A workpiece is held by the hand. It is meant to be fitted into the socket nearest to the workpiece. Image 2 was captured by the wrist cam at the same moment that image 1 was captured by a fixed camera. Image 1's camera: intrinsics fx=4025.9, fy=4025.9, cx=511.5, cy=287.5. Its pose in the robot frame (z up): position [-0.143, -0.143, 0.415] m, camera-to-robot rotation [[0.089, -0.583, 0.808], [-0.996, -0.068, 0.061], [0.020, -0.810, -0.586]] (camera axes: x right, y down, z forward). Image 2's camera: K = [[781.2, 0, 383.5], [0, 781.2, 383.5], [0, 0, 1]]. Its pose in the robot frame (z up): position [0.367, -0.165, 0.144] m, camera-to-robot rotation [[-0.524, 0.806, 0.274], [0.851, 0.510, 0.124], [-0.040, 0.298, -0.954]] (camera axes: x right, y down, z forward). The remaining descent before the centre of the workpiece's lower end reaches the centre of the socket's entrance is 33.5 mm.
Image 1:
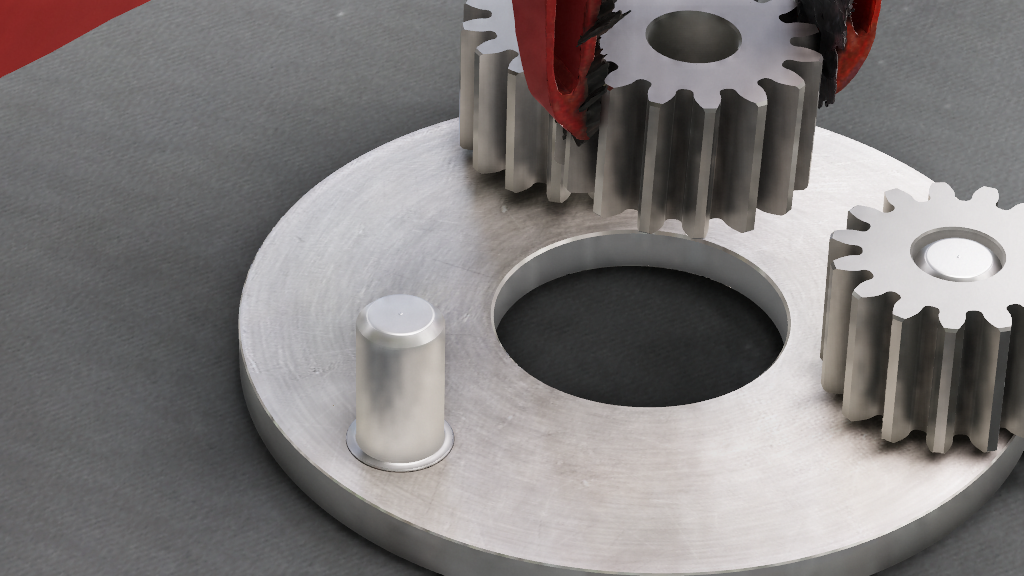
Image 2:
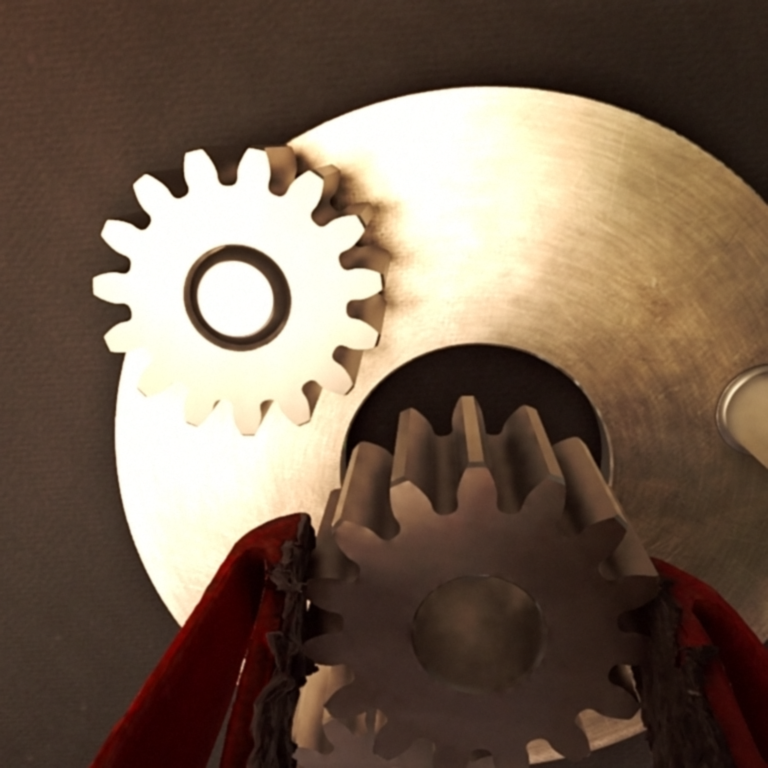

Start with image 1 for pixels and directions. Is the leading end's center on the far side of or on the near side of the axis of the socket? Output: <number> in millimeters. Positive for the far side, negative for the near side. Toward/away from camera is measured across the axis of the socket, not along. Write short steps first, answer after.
Image 1: leading end at (682, 165), socket at (641, 315)
Image 2: leading end at (469, 534), socket at (475, 474)
Let g be the gap along the axis, d the offset away from image 1's camera, and s the offset to the right in image 1
s ≈ 5.6 mm
In image 1 it looks 25.3 mm out along the axis: 0.81 g + 0.59 d = 25.3
In image 2 it looks -2.3 mm across the axis (right is positive): -0.65 d - 0.76 s = -2.3
Solving: g = 33.4 mm, d = -3.0 mm
Final answer: -3.0
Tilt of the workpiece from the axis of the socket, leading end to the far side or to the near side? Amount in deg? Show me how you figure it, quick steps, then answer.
Leading end at (682, 165)
20 mm back along its center line: (691, 64)
If it were straight, that would be at (687, 63)
The difference has a component of 0.6 px to the near side
At about 3.32 px/mm, that's 0.6 / 3.32 = 0.2 mm
Its tail end leans asin(0.2 / 20) = 1° that way, so its leading end points to the far side
Final answer: Far side, 1°
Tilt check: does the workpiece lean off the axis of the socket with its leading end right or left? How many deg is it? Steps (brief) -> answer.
Leading end at (682, 165)
20 mm back along its center line: (691, 64)
If it were straight, that would be at (687, 63)
The difference has a component of 3.7 px right
At about 6.15 px/mm, that's 3.7 / 6.15 = 0.6 mm
Its tail end leans asin(0.6 / 20) = 2° that way, so its leading end points left
Final answer: Left, 2°
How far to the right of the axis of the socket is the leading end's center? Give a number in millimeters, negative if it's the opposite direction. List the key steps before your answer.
Leading end at (682, 165), socket at (641, 315)
Gap along the axis ≈ 33.5 mm
Pushed straight in, it lands at (673, 327)
Its miss has a component of 32.8 px right
Scale that way ≈ 5.86 px/mm
Offset = 32.8 / 5.86 = 5.6 mm
Final answer: 5.6
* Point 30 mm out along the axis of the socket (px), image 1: (647, 170)
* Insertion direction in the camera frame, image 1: [-0.02, 0.81, 0.59]
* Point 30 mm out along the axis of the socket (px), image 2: (489, 555)
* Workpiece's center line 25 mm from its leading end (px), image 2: (478, 634)
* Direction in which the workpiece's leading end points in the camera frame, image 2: [0.06, -0.28, 0.96]
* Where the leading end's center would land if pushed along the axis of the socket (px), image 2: (458, 447)
